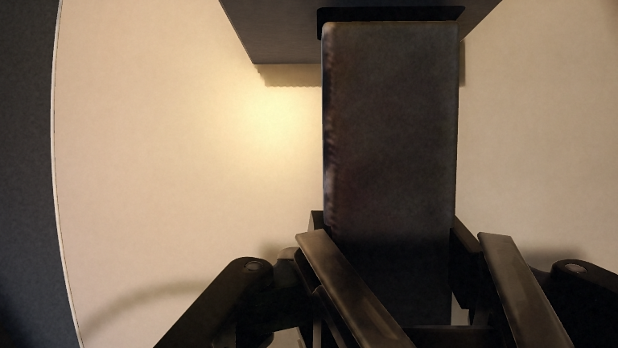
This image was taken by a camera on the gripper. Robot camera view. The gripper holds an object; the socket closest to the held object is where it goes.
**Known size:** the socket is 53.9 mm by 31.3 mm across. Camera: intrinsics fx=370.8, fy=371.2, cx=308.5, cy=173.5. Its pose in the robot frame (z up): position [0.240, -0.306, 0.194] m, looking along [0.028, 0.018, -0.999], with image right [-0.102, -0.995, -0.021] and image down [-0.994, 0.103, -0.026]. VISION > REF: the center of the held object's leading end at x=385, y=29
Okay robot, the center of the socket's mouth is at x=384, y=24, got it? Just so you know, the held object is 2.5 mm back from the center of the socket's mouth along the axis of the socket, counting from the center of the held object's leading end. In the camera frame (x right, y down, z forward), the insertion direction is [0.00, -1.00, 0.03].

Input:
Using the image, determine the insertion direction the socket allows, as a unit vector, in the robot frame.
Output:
[1.00, -0.10, 0.00]
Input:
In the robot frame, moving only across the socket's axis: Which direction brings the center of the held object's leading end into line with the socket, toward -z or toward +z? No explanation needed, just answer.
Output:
-z
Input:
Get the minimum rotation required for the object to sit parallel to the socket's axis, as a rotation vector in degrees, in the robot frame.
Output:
[1, 8, 0]
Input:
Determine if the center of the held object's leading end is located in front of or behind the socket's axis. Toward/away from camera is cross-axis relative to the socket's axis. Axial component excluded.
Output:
in front
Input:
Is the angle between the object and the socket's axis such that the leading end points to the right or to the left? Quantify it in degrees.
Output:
1° right
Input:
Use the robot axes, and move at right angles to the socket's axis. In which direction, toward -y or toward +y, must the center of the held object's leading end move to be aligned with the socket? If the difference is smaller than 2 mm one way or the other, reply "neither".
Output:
neither
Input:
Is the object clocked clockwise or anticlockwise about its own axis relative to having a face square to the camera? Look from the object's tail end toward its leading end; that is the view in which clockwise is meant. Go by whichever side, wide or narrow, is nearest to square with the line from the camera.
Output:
clockwise
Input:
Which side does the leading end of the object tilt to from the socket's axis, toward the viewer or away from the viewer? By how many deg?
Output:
8° toward
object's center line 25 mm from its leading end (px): x=384, y=94
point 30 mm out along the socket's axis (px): x=385, y=100
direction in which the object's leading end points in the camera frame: [-0.01, -0.99, -0.12]
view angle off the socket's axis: 67°
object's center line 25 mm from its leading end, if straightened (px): x=385, y=92
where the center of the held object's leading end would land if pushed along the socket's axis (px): x=385, y=22
